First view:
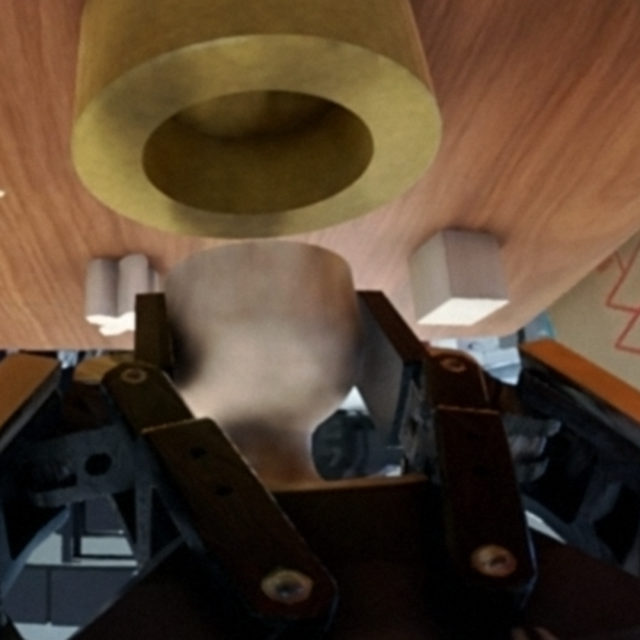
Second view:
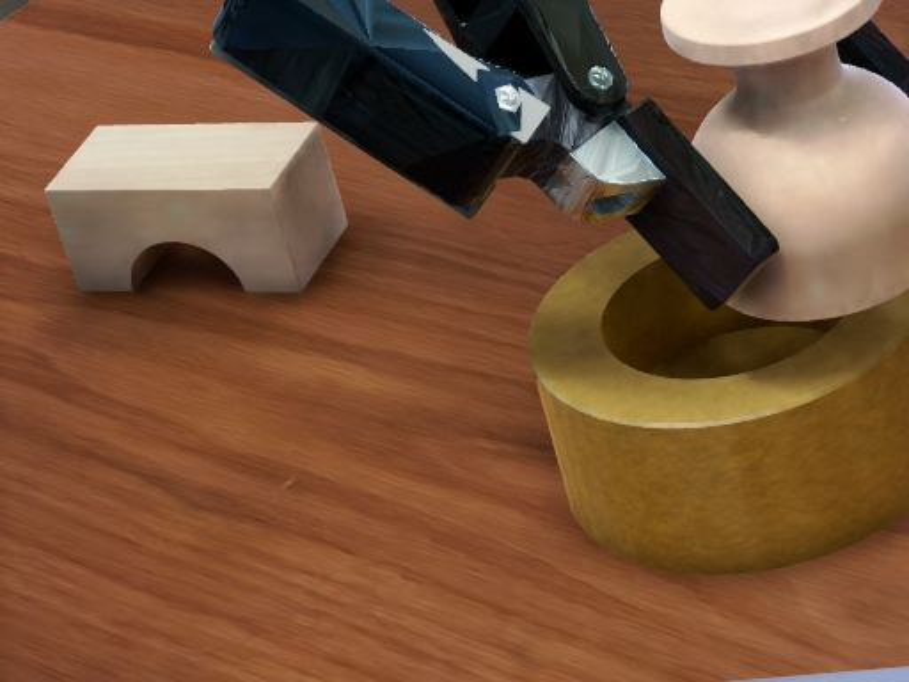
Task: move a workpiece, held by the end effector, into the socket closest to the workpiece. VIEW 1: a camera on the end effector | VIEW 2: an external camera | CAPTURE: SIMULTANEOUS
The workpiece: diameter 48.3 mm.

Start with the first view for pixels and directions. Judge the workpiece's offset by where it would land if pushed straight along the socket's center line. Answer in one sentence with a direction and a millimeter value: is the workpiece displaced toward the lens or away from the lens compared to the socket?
It is displaced 27.7 mm away from the lens.

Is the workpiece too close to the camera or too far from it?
Too far

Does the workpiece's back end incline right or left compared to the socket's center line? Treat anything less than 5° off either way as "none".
none

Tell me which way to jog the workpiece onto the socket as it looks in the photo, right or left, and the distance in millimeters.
Right, 2.2 millimeters

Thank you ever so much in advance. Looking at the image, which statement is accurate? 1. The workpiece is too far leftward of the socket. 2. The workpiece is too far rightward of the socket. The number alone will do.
1

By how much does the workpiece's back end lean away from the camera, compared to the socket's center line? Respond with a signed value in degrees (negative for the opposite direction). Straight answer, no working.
-1
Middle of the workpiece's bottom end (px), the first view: [257, 282]
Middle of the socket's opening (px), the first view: [258, 161]
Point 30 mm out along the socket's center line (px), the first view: [268, 289]
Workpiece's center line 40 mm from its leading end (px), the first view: [267, 445]
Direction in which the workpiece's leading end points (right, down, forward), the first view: [-0.01, -0.90, 0.44]
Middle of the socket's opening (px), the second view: [726, 304]
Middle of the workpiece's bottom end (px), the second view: [828, 254]
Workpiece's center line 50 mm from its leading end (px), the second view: [776, 25]
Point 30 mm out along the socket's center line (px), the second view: [696, 176]
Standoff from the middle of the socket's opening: 17.1 mm
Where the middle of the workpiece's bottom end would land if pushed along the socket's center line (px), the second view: [844, 328]
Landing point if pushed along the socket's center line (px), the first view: [253, 219]

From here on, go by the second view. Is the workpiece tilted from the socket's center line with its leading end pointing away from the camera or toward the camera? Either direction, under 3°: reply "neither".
neither
